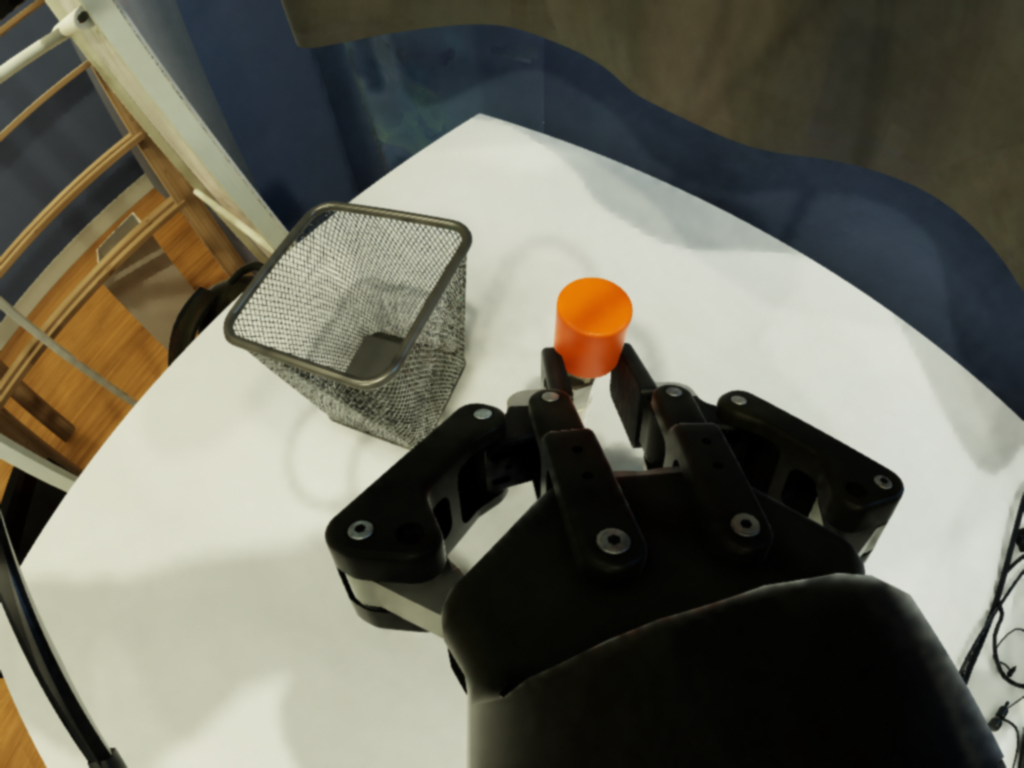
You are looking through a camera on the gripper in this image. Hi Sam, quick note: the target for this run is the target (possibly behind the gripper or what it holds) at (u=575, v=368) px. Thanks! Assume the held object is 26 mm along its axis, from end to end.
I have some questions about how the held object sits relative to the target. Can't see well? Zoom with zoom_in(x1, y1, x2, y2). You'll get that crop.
zoom_in(480, 240, 660, 420)
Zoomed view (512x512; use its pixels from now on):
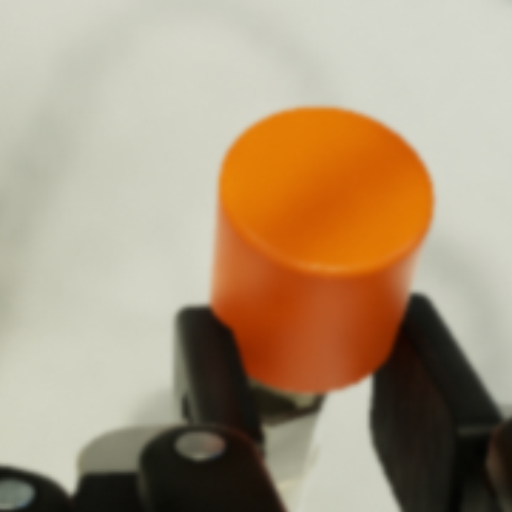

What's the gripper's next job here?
Move the held object 3 mm left and 2 mm farther from the camera. Then push it straight on.

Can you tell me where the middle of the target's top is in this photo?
(270, 365)

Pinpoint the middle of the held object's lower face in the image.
(304, 314)

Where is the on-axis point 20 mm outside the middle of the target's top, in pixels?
(284, 286)

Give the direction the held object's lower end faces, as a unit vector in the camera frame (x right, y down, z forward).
[0.03, 0.49, 0.87]

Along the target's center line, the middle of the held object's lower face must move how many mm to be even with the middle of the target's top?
18 mm

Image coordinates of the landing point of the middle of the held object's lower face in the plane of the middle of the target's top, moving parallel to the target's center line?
(290, 384)
